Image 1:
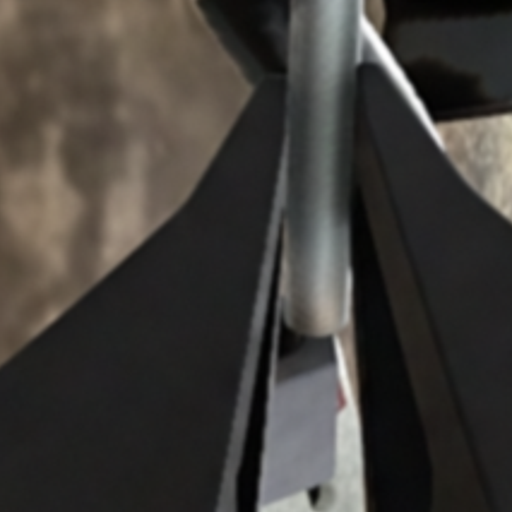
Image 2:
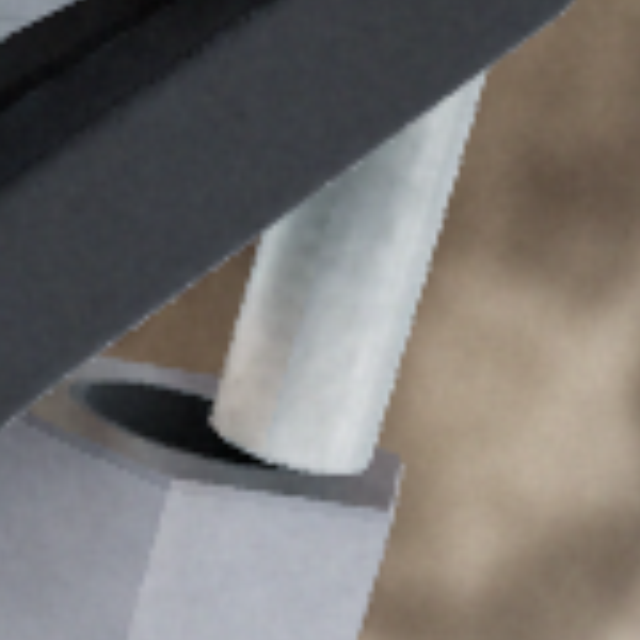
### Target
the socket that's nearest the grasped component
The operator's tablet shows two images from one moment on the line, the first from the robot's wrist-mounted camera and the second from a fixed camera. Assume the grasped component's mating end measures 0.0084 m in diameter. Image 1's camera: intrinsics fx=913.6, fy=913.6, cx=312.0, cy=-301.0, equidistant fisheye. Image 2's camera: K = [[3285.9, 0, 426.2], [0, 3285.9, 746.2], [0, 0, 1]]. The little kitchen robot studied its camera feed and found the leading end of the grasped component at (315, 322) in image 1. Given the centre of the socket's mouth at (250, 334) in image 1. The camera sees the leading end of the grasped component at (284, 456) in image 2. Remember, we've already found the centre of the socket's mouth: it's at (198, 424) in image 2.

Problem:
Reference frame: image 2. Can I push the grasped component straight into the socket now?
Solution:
Not yet. Move the grasped component 4.7 mm to the left and 7.1 mm further from the camera. Then slide it straight in.
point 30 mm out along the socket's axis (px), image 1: (249, 139)
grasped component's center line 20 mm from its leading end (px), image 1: (321, 197)
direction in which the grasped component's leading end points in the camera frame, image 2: [-0.29, 0.90, 0.32]
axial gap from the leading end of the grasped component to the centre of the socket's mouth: 1.4 mm
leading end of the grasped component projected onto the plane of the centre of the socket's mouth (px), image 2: (277, 481)
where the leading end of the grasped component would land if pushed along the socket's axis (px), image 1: (315, 330)
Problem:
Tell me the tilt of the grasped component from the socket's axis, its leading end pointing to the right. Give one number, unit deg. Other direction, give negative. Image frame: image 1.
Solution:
-1
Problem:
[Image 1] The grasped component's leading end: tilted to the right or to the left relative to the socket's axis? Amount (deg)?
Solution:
1° left
